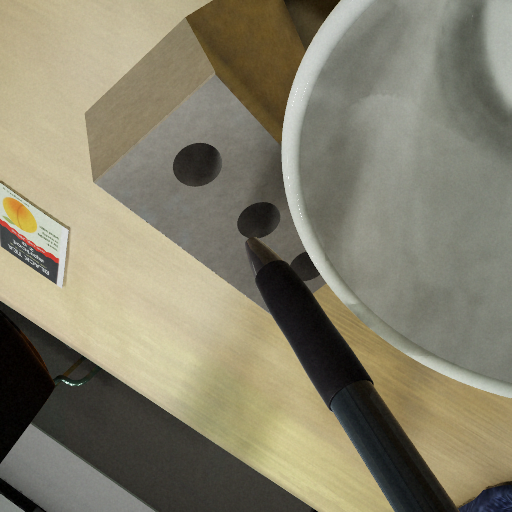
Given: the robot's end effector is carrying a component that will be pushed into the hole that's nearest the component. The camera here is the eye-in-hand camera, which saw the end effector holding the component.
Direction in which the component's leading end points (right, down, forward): [-0.39, -0.62, 0.68]
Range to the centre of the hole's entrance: 15.6 cm
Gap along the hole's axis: 3.3 mm
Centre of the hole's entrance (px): [258, 220]
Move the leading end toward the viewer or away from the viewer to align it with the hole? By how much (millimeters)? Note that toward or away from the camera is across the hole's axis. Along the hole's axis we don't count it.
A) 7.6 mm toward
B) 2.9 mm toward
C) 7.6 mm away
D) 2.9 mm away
B
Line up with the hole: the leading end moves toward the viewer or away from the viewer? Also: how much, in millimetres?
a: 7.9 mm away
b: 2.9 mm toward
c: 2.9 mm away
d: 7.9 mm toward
b
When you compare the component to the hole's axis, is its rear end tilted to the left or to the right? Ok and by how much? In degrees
Right, 7°
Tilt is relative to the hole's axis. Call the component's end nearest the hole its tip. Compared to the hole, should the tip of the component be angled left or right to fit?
Right.
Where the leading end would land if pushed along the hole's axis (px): [248, 234]
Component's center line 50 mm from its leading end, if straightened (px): [315, 391]
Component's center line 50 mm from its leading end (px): [343, 385]
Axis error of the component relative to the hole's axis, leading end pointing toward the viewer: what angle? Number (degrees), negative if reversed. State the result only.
3
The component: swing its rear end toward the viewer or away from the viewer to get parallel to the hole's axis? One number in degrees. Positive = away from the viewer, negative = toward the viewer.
-3
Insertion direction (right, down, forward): [-0.27, -0.63, 0.73]
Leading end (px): [251, 242]
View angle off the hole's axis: 40°
